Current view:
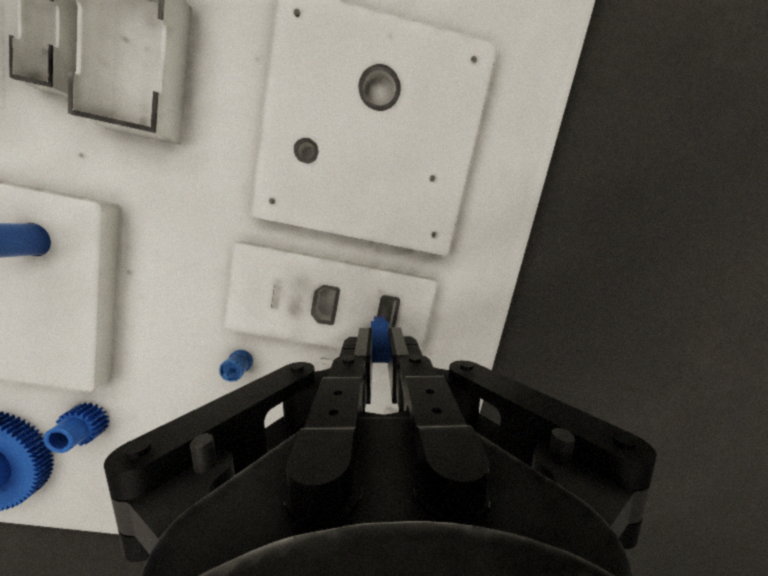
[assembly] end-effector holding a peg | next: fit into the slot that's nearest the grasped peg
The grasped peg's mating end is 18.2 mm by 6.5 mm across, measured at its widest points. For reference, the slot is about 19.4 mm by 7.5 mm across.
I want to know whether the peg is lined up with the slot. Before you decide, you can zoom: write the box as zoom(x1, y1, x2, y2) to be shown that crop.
zoom(340, 280, 440, 380)
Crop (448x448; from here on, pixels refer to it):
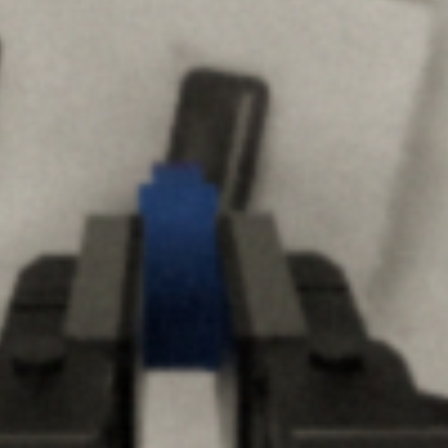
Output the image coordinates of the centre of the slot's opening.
[211, 160]
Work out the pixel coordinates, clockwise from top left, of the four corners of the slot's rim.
[198, 84], [254, 94], [224, 234], [169, 225]
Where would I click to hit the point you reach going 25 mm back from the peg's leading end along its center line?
[179, 325]
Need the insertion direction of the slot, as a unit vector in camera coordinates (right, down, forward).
[-0.06, -0.18, 0.98]
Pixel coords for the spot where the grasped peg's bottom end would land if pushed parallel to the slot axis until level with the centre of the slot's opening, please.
[175, 217]
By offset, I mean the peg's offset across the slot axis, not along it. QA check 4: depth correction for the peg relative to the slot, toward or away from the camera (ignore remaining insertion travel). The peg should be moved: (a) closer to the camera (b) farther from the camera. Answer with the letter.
a
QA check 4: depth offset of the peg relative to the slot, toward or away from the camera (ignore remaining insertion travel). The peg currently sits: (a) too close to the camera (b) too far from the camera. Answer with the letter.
b
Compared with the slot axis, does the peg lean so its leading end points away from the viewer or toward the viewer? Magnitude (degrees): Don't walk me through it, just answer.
toward, 7°
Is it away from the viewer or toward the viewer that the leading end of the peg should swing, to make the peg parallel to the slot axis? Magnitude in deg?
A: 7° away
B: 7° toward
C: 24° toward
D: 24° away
A
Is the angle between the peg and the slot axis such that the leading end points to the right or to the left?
right
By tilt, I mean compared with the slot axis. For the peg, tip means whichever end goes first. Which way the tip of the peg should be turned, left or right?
It should be turned to the left.
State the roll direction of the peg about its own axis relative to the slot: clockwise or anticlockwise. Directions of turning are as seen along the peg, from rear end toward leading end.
anticlockwise
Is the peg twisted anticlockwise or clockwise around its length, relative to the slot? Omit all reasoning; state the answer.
anticlockwise
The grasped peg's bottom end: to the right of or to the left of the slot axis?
left
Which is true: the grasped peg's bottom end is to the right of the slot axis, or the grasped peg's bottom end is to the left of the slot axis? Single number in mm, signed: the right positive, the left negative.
-6.0
